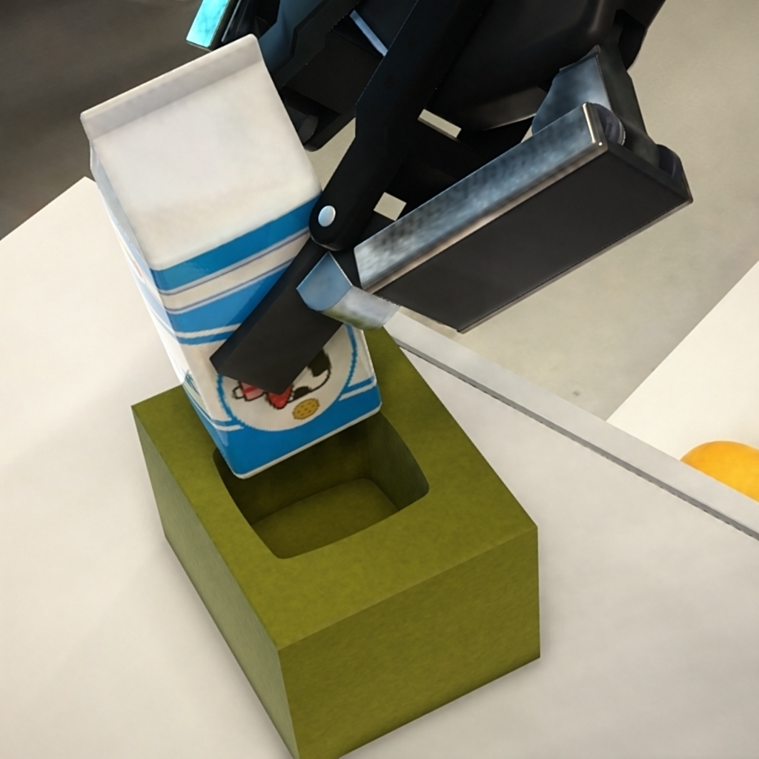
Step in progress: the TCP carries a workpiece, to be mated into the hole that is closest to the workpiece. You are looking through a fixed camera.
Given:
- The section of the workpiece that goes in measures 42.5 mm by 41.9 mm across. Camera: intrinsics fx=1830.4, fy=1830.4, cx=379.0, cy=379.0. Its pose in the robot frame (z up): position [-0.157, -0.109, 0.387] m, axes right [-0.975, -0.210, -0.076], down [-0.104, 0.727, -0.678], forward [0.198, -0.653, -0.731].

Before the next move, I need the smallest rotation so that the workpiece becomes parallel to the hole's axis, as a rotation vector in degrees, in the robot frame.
[6, -5, 0]

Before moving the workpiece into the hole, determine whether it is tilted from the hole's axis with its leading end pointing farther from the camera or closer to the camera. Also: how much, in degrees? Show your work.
If it were straight, the workpiece would be seen about 43° from end-on
It's seen about 40° from end-on
Its top leans 43 - 40 = 3° closer to the camera, so its leading end points farther from the camera
Answer: 3° farther

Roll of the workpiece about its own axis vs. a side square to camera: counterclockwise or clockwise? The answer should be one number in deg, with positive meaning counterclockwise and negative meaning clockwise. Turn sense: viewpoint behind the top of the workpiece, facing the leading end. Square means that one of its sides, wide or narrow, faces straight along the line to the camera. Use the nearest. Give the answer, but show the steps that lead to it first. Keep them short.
Across its leading end, its midline runs from (209, 431) to (352, 359)
Square to the camera, that would run from (205, 422) to (357, 368)
So it's rolled about 10° counterclockwise
Answer: 10

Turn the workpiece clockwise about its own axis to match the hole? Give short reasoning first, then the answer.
Across its leading end, its midline runs from (209, 431) to (352, 359)
Matched to the hole, that would run from (210, 433) to (351, 358)
So it's rolled about 2° clockwise
Answer: no

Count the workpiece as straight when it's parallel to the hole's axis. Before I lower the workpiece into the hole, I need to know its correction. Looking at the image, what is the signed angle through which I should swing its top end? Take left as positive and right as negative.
-6°

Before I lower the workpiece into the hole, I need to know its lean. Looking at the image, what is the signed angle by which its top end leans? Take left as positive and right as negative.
6°

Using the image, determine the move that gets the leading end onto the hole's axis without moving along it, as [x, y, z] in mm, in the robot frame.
[-13.6, 18.4, 0.0]

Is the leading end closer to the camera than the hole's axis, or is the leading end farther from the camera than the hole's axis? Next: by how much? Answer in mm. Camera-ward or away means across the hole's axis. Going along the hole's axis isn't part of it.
22.0 mm farther

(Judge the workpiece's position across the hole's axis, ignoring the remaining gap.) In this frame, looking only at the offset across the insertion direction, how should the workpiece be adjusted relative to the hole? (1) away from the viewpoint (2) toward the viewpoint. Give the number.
2

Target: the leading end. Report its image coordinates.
(281, 395)

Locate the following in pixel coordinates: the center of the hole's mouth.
(319, 470)

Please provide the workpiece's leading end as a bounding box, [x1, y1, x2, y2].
[180, 310, 386, 485]

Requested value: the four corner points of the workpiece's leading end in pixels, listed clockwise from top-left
(180, 380), (319, 310), (386, 410), (240, 485)

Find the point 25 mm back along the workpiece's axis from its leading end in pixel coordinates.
(258, 331)

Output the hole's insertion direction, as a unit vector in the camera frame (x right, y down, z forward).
[0.08, 0.68, 0.73]

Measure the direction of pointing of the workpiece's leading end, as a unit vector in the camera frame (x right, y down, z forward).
[0.17, 0.61, 0.77]

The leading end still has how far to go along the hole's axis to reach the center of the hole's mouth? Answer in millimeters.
4.6 mm

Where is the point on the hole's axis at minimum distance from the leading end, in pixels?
(317, 458)

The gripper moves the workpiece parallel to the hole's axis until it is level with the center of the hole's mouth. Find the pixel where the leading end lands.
(283, 407)

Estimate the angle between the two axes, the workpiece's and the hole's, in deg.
7
